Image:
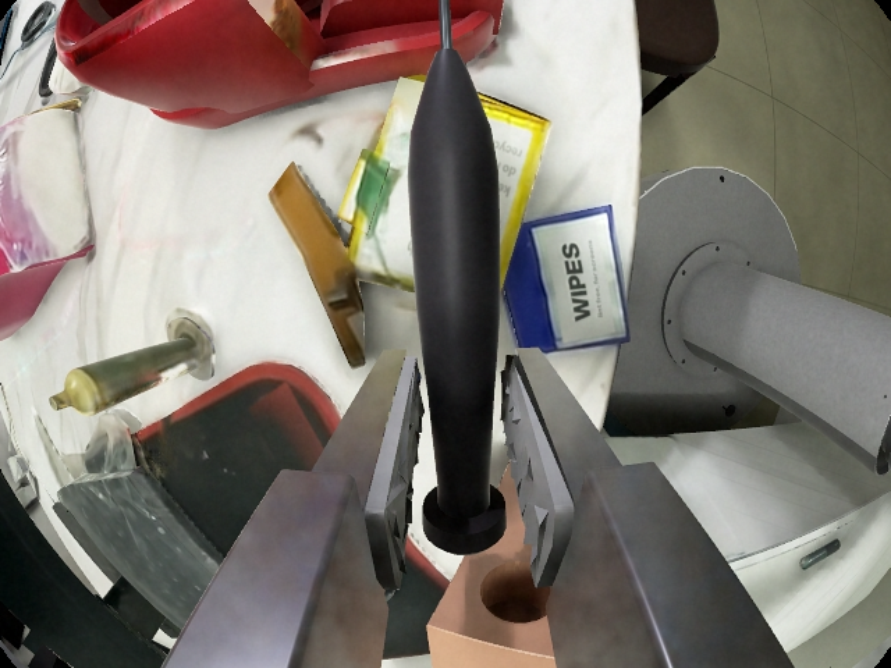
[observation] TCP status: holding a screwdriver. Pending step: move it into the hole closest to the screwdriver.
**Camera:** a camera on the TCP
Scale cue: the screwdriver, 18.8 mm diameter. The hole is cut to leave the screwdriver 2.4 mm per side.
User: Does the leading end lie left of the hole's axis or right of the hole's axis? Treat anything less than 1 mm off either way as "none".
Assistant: Left

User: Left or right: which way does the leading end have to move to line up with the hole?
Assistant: Right

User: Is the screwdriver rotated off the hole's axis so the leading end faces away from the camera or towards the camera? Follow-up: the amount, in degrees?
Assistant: 1° away

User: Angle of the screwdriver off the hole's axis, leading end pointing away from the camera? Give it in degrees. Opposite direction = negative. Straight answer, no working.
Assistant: 1

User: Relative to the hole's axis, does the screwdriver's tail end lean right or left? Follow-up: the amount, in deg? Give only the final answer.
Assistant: 1° left

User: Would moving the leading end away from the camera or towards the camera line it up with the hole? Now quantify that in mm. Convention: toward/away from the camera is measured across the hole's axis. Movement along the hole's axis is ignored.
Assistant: 6.7 mm away

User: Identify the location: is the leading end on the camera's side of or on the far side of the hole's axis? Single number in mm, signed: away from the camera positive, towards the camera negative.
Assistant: -6.7
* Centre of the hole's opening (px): (520, 590)
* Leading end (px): (464, 529)
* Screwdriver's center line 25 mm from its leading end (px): (462, 442)
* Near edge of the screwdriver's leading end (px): (458, 558)
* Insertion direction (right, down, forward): [0.03, 0.96, 0.29]
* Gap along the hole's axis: 33.9 mm
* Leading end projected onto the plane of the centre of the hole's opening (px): (463, 604)
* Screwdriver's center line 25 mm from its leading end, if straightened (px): (464, 440)
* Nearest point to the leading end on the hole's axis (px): (533, 513)
